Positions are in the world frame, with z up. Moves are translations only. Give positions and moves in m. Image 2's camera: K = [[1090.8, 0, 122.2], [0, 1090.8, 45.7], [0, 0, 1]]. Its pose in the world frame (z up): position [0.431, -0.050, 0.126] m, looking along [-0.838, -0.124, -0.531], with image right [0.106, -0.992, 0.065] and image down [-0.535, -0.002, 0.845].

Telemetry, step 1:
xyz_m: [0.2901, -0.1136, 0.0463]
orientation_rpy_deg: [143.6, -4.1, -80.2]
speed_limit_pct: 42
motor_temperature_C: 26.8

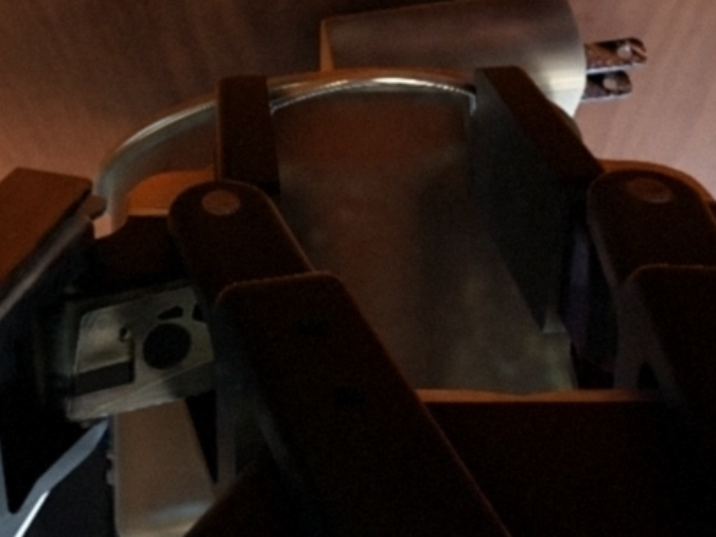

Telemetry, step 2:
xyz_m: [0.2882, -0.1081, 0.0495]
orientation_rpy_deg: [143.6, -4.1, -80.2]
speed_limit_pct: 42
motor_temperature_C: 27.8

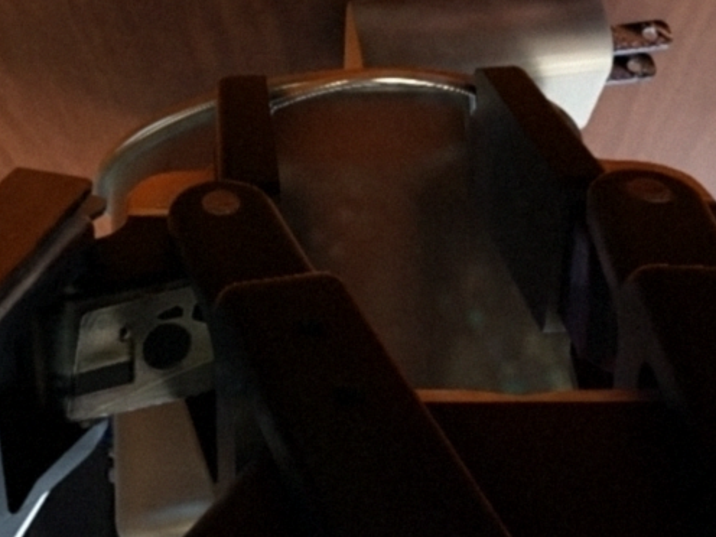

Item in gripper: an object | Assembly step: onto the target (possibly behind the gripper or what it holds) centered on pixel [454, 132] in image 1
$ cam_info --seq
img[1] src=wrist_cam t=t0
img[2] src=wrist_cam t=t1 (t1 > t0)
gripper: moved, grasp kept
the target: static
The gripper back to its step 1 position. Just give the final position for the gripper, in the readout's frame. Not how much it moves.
[0.2901, -0.1136, 0.0463]
